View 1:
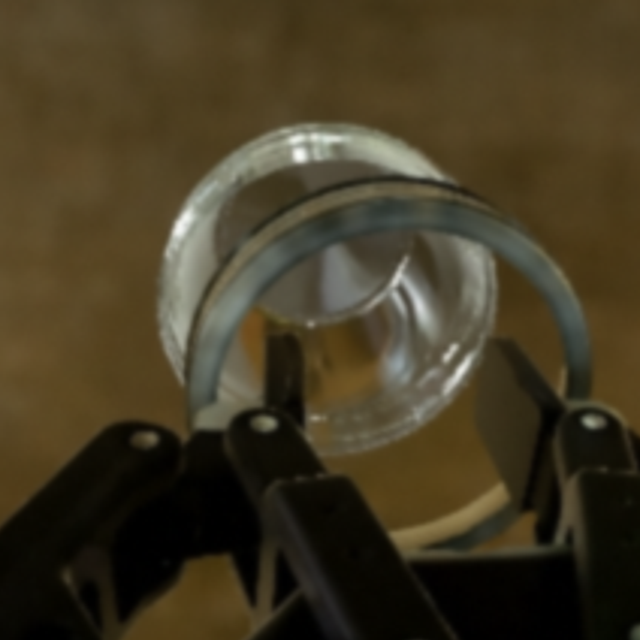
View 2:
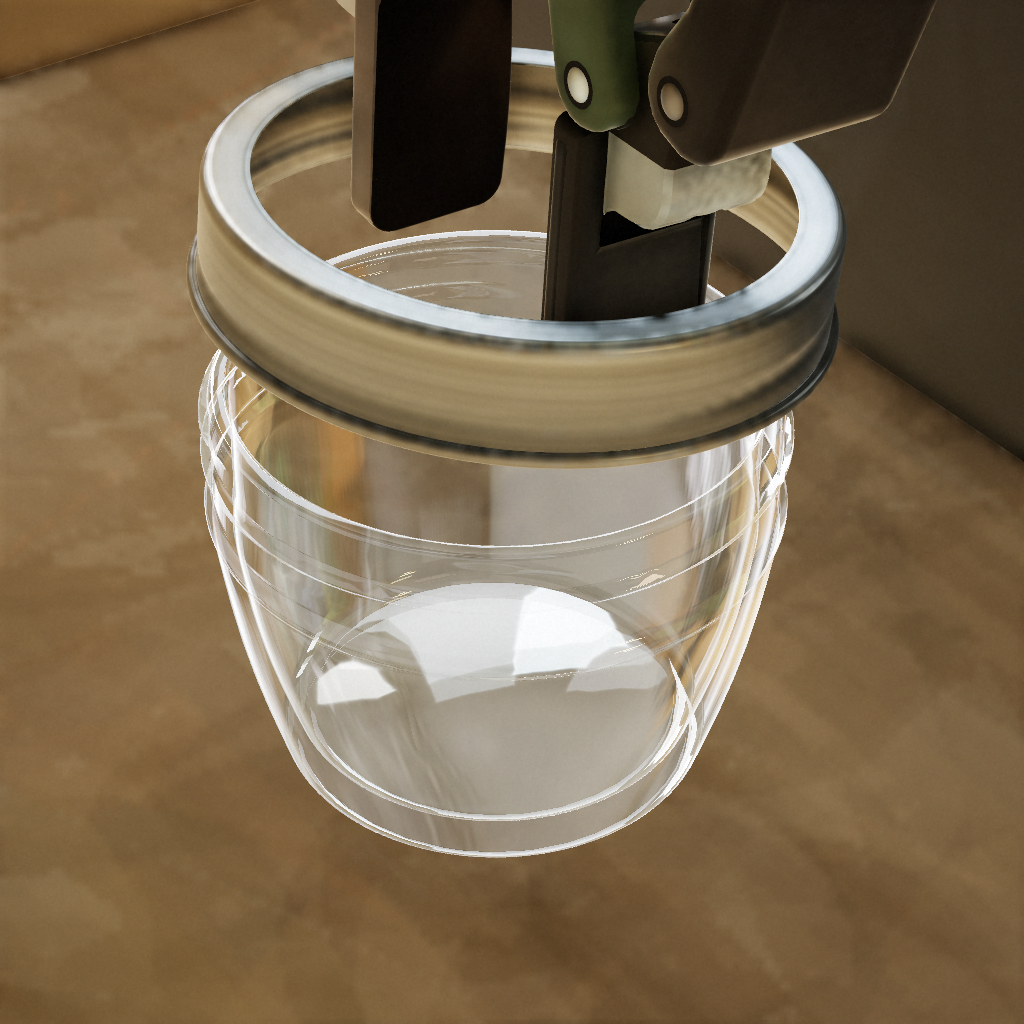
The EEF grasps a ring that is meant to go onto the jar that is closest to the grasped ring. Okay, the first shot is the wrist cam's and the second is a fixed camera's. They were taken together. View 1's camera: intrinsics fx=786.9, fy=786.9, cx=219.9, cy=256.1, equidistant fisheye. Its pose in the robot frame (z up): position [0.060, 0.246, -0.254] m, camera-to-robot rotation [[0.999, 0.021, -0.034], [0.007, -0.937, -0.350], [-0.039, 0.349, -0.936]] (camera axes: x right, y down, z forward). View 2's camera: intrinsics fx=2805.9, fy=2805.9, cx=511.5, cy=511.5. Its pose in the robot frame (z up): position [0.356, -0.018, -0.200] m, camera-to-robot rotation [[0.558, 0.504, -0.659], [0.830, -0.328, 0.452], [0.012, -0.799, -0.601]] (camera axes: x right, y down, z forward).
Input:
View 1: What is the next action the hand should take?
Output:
Swing the ring's tail end 5° away from the camera, pivoting on its leading end. Move the ring 8 mm left and 7 mm toward the camera. Then guide it straight on.
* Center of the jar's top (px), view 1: x=332, y=314
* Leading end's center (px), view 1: x=385, y=373
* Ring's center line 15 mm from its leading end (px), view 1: x=396, y=402
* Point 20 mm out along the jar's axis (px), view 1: x=340, y=353
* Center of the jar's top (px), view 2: x=497, y=378
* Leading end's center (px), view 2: x=513, y=292
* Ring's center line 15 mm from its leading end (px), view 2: x=524, y=194
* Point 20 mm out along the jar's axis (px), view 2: x=498, y=259
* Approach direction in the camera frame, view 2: [-0.01, 0.80, 0.60]
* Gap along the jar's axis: 21 mm
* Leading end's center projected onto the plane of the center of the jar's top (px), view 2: x=511, y=422
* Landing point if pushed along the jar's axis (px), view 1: x=372, y=331
